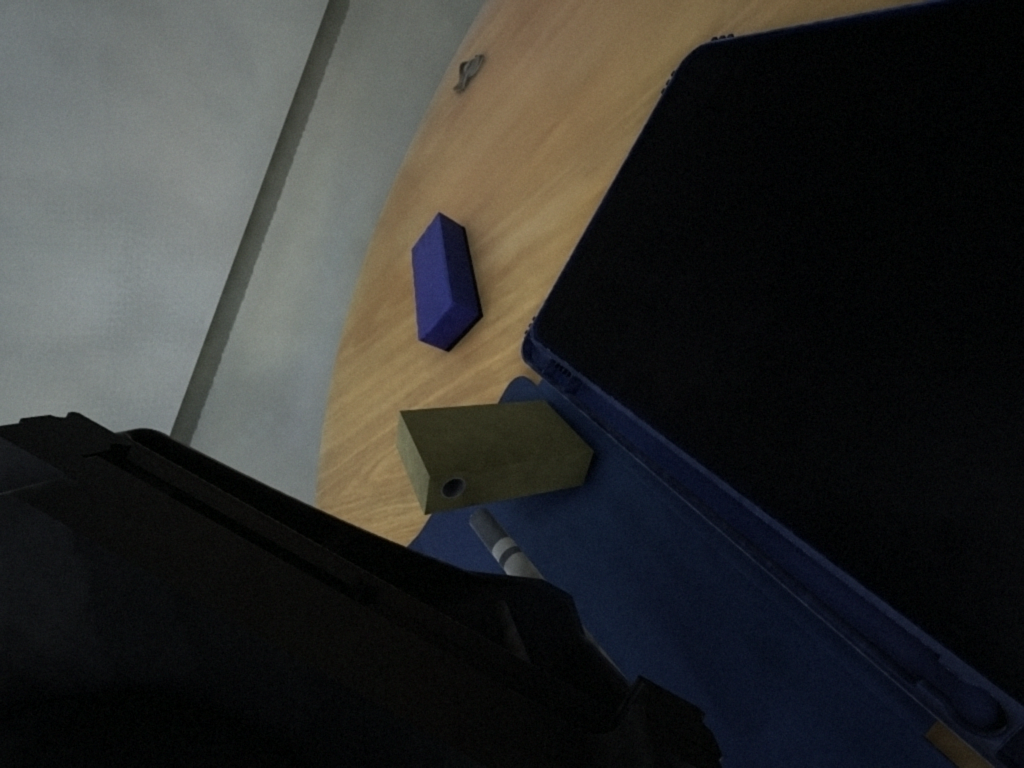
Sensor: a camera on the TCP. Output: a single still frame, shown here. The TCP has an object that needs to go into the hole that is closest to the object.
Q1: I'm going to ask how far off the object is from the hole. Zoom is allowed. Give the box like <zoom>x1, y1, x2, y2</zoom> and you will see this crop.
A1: <zoom>390, 430, 530, 570</zoom>
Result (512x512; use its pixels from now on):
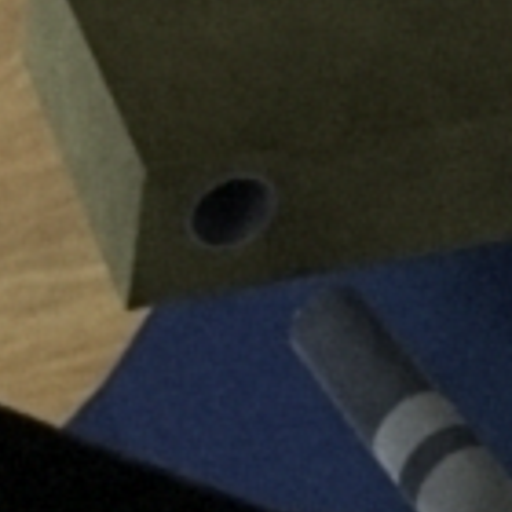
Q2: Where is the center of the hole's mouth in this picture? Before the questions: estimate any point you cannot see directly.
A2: (232, 212)
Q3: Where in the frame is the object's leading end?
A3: (324, 316)
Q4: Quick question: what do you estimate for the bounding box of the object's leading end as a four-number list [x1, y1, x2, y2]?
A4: [287, 281, 360, 351]
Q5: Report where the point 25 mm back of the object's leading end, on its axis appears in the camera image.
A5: (448, 475)
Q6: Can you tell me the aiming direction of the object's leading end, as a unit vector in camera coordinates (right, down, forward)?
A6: [-0.54, -0.40, 0.74]
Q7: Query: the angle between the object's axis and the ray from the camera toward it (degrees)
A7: 51°
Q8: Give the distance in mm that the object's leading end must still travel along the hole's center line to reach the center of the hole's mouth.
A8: 15 mm
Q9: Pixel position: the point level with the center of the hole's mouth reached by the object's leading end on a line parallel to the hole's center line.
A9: (276, 227)
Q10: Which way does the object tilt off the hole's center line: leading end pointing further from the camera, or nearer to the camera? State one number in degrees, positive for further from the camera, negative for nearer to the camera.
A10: 1
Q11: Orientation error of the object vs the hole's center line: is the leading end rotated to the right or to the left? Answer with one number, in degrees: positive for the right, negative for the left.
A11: -8
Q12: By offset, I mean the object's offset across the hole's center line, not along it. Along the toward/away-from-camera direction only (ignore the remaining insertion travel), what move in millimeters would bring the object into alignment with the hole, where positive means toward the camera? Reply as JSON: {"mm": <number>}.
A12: {"mm": 6}
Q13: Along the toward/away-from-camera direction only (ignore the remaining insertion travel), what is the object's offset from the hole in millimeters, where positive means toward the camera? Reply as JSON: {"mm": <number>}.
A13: {"mm": -6}
